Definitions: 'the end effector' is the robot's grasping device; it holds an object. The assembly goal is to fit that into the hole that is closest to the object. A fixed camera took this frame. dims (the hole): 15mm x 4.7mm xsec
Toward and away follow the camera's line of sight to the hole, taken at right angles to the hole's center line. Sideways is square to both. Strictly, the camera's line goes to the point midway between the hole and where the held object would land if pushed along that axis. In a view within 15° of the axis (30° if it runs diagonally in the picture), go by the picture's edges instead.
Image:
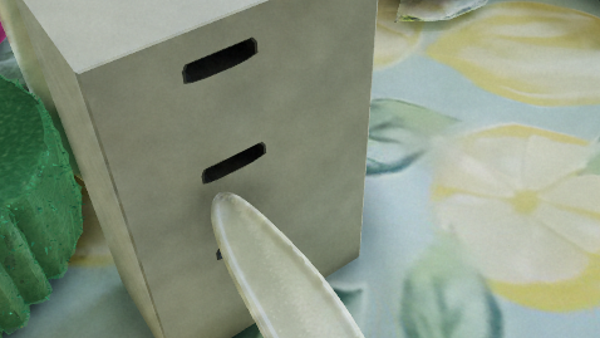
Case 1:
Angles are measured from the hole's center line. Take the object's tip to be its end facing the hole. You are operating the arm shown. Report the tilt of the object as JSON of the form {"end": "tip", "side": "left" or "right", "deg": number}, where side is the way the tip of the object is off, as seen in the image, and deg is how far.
{"end": "tip", "side": "right", "deg": 4}
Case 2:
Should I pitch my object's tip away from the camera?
No.
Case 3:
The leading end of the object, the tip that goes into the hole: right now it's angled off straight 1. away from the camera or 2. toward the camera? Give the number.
1
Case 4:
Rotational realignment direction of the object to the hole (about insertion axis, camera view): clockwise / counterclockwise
clockwise
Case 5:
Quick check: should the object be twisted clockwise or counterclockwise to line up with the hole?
clockwise
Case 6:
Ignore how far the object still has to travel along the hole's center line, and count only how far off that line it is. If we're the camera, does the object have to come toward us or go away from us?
toward us
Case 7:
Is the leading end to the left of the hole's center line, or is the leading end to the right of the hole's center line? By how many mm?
Left, 6.9 mm
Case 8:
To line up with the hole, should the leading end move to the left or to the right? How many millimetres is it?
Right, 6.9 mm
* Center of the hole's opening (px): [234, 163]
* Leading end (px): [219, 194]
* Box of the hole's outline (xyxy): [204, 143, 263, 182]
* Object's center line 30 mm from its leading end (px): [273, 281]
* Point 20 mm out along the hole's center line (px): [284, 221]
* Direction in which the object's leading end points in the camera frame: [-0.44, -0.48, 0.76]
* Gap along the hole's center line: 2.6 mm
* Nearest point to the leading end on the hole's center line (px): [240, 170]
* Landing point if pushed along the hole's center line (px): [213, 187]
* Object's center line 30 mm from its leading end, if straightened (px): [296, 291]
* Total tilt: 14°
